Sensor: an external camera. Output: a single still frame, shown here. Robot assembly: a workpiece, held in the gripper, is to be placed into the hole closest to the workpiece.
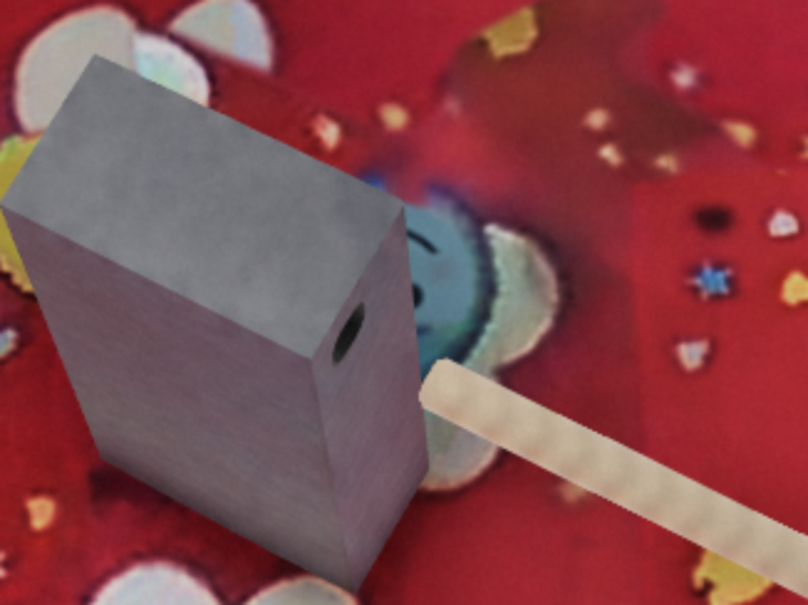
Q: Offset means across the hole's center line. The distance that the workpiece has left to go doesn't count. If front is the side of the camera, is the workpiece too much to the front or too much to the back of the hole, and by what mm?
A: Too much to the front, 2 mm.
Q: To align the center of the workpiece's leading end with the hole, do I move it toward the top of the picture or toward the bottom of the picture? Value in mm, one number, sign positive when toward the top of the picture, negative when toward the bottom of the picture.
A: +1
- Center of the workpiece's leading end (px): (429, 380)
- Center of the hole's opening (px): (348, 334)
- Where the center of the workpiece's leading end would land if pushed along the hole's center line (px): (340, 336)
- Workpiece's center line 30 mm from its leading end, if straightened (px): (723, 526)
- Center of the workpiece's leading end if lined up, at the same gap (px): (436, 377)
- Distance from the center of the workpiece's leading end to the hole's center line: 3 mm
